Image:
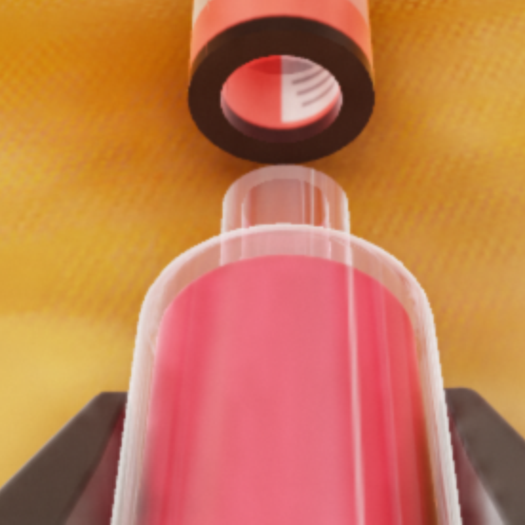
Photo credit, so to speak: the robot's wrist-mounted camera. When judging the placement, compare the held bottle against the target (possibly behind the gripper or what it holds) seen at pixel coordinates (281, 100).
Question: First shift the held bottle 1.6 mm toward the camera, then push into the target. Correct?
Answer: No. That move goes the wrong way. Shift the held bottle 1.6 mm away from the camera. Then slide it straight in.
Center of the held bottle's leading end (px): [285, 207]
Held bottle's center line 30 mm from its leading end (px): [286, 471]
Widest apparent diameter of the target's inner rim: 121 px
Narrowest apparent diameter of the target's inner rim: 87 px
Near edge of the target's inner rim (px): [280, 55]
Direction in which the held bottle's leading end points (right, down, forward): [0.01, -0.67, 0.74]
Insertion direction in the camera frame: [0.01, -0.67, 0.74]
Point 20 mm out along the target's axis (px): [281, 234]
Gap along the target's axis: 17.7 mm
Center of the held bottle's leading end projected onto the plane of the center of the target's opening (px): [284, 90]
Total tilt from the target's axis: 0.3°
